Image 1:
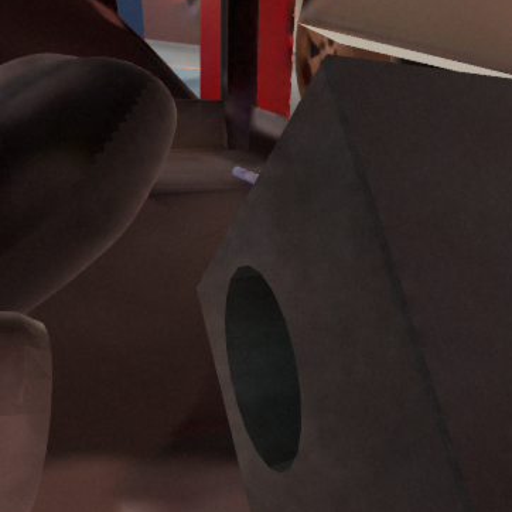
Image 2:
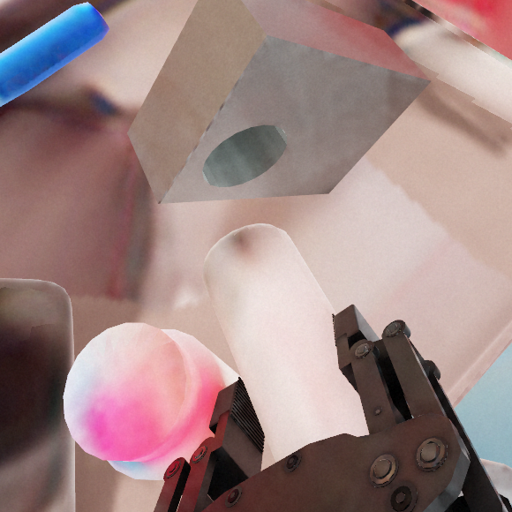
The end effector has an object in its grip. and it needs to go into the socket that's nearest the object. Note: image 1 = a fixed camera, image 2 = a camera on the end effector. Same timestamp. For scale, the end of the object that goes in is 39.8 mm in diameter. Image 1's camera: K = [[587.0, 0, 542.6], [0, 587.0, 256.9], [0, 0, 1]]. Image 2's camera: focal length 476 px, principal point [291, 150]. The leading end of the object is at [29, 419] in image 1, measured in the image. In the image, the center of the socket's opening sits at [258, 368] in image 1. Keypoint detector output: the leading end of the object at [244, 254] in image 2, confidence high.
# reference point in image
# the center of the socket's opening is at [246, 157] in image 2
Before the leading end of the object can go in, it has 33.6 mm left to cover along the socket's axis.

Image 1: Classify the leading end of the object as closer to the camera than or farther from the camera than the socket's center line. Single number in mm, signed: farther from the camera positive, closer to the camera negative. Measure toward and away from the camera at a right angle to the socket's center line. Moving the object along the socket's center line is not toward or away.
23.6
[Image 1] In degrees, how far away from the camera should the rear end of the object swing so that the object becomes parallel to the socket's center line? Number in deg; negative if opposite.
7
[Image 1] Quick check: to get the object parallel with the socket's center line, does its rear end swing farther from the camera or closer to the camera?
Farther
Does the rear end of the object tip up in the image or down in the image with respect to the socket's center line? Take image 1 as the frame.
Up
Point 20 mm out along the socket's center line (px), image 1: [137, 396]
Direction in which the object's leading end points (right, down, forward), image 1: [0.65, 0.10, 0.75]
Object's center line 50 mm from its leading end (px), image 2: [298, 360]
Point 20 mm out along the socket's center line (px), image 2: [267, 193]
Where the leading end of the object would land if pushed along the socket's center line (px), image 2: [212, 191]
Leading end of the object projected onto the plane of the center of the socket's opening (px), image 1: [225, 374]
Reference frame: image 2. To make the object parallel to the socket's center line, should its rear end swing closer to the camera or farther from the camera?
Farther
